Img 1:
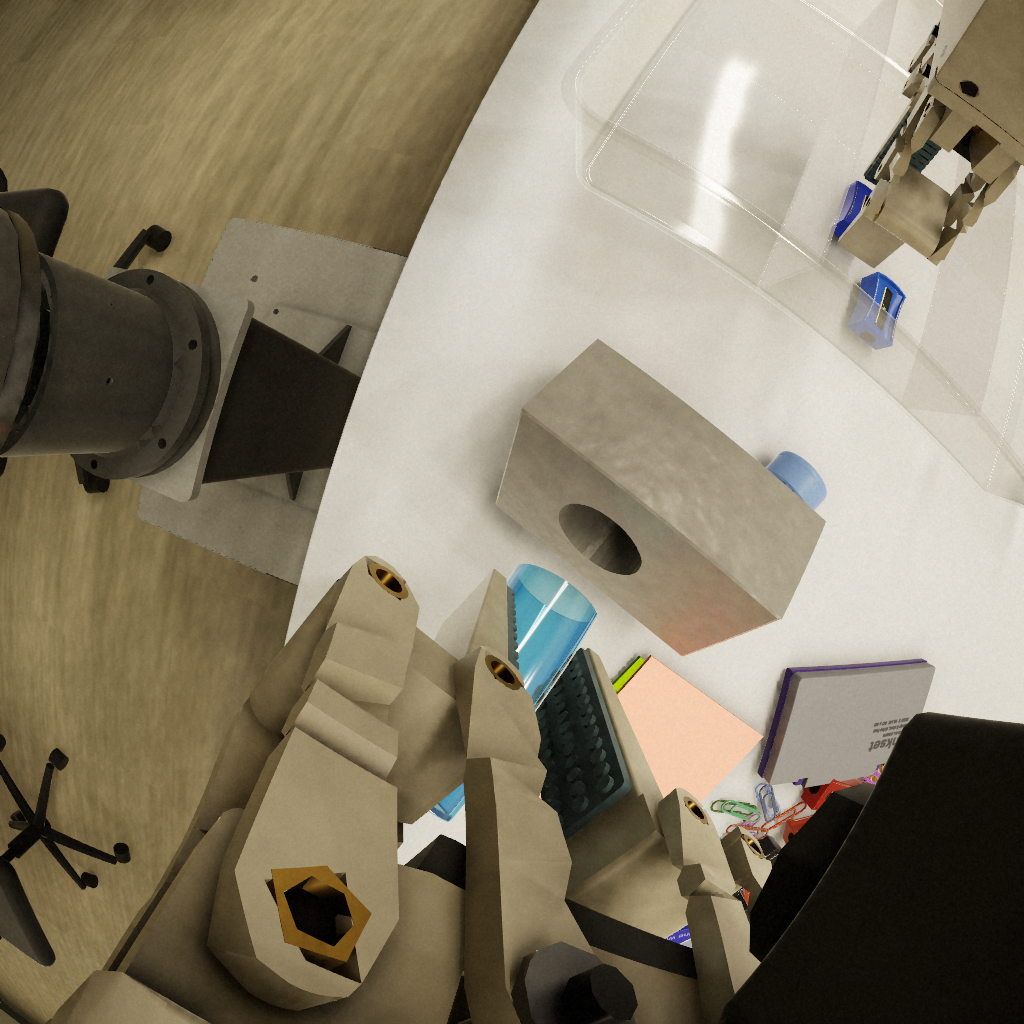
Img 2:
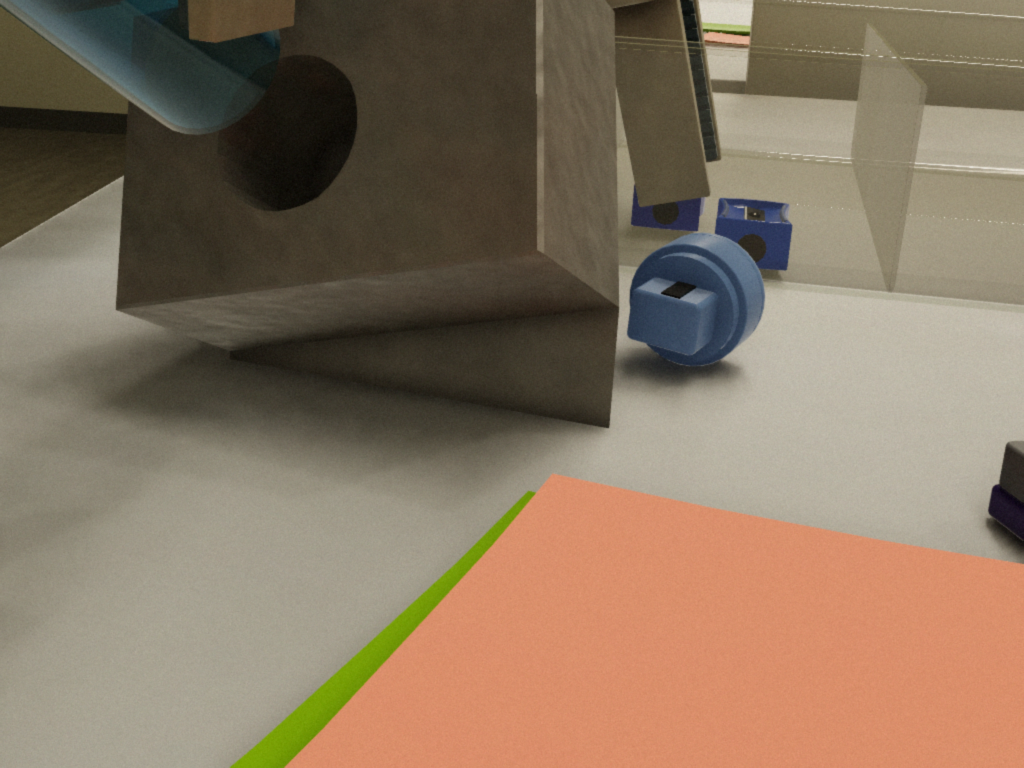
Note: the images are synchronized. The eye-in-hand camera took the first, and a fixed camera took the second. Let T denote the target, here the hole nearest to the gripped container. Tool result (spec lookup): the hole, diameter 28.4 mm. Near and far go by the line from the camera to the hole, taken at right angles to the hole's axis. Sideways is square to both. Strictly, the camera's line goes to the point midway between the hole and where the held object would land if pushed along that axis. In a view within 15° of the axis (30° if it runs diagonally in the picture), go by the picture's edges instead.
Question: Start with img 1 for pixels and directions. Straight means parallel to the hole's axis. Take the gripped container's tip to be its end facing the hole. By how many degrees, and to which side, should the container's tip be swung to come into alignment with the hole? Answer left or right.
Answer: 5 degrees, right
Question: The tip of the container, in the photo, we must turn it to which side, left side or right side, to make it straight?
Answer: right
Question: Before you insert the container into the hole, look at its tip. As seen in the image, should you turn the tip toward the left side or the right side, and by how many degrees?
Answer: The right side, 5 degrees
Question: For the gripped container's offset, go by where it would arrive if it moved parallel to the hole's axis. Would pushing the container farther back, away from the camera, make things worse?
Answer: No
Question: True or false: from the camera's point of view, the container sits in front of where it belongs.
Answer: True
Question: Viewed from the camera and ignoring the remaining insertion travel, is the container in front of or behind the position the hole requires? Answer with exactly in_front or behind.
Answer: in_front
